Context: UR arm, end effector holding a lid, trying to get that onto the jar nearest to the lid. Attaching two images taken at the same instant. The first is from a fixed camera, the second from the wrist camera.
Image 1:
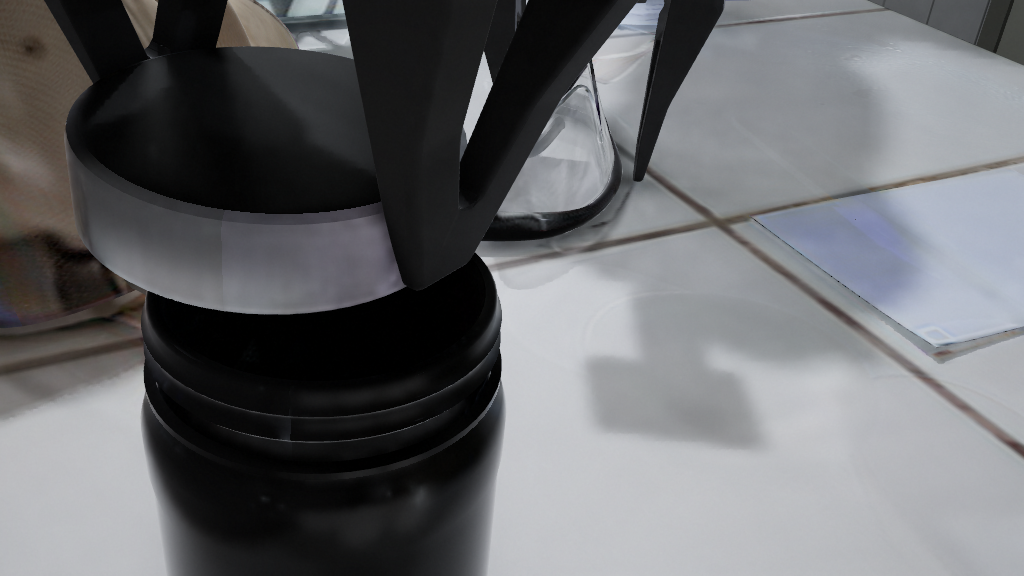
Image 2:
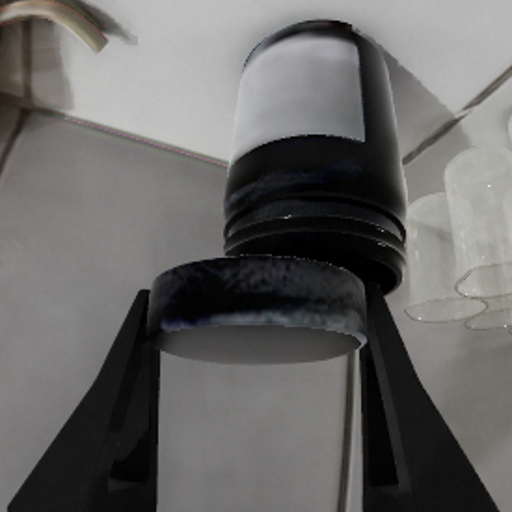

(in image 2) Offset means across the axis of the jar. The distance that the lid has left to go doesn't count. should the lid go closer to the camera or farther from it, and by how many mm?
farther from the camera, 4.7 mm

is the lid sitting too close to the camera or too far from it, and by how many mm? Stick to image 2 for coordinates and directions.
too close to the camera, 4.7 mm

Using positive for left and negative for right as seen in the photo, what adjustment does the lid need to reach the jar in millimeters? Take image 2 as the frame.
-17.2 mm

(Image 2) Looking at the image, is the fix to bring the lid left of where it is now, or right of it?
The fix is to bring it right.

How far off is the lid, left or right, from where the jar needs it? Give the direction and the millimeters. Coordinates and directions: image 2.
17.2 mm left

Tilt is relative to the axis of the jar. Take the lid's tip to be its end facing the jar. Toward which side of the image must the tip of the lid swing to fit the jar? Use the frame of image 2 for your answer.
Right

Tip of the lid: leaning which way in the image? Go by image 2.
Left

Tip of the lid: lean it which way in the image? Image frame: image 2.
Right
